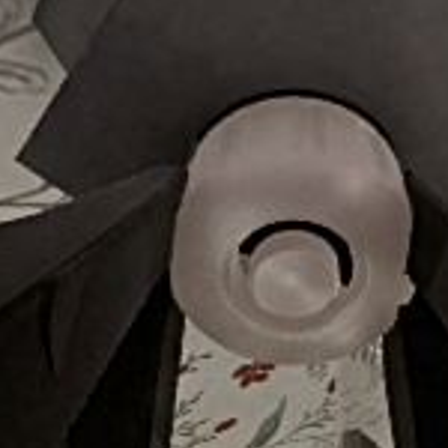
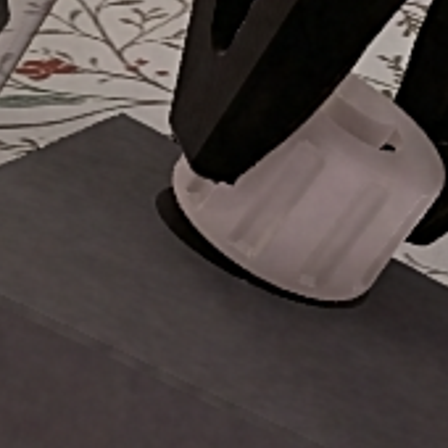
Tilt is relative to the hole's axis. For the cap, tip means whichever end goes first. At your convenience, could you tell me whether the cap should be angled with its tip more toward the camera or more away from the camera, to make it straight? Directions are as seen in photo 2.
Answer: Toward
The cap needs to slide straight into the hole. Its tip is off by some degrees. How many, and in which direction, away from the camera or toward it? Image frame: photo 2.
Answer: 9 degrees, away from the camera.
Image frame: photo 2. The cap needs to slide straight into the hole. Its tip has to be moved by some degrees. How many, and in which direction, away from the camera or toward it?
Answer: 9 degrees, toward the camera.
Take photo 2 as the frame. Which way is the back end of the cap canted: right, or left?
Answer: It's canted right.
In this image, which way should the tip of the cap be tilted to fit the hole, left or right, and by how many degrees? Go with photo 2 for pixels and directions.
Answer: Right, 6 degrees
